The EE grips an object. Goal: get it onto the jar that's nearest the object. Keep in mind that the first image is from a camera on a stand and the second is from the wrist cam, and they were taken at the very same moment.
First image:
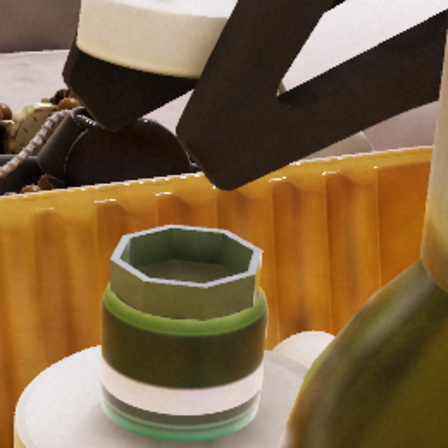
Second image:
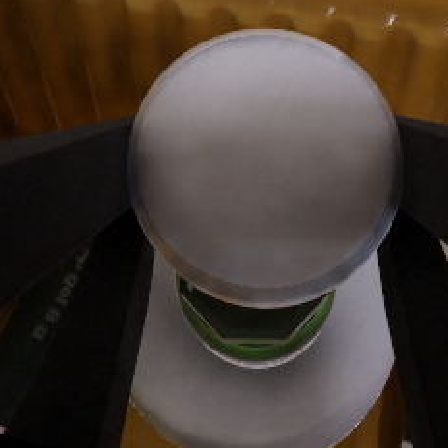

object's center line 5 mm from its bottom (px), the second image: (264, 161)
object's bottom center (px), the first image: (175, 58)

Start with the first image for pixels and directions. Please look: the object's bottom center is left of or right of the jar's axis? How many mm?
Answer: left, 3 mm

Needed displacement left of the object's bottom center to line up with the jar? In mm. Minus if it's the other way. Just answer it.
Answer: -3
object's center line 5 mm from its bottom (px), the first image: (179, 27)
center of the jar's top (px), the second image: (254, 260)
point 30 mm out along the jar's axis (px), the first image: (193, 84)
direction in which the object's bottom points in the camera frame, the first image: [-0.13, 0.93, 0.36]

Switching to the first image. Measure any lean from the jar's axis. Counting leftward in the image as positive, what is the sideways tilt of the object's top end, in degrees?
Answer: -5.4°

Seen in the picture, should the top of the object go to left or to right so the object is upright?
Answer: left

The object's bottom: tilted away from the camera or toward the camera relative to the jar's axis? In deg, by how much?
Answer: toward, 4.4°

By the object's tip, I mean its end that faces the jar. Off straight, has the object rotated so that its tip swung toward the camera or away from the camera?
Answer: Toward the camera
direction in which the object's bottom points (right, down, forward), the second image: [0.03, 0.40, 0.92]
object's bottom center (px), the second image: (264, 171)
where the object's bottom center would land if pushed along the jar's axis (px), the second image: (266, 246)
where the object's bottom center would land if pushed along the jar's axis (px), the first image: (170, 252)
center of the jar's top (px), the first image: (187, 253)
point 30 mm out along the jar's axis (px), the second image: (249, 201)
